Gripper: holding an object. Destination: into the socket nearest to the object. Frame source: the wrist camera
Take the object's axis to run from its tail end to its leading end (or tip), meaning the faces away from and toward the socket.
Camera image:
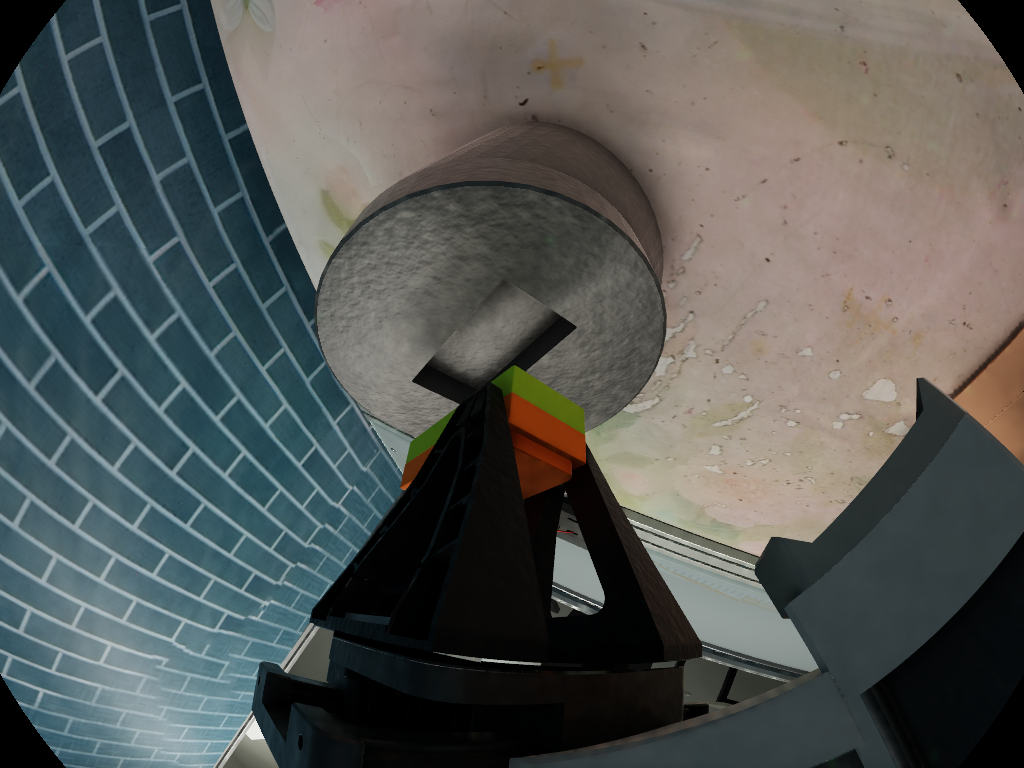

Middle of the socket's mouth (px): [487, 355]
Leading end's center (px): [489, 428]
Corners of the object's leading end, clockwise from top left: [409, 442], [514, 364], [585, 409], [472, 471]
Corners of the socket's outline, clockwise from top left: [503, 278], [577, 327], [477, 412], [411, 381]
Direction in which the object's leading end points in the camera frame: [0.07, -0.76, 0.64]
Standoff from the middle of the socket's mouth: 36.3 mm
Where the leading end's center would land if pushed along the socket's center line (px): [492, 356]
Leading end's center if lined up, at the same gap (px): [483, 427]
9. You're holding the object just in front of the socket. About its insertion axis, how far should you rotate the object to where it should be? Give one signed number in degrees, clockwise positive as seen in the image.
-2°
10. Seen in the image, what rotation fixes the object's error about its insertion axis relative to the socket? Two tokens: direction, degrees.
anticlockwise 2
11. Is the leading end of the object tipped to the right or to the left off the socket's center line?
Right
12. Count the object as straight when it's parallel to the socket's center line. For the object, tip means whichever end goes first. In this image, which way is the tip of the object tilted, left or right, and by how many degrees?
Right, 4 degrees
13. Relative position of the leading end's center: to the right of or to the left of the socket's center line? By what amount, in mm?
Right, 1.8 mm
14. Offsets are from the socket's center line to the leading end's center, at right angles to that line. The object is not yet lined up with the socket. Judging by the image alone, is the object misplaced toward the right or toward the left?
Toward the right
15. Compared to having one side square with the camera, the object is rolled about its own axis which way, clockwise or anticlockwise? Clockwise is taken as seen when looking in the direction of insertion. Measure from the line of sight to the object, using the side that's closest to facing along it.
Clockwise
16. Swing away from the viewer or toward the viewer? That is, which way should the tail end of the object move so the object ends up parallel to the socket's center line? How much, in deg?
Toward, 2°
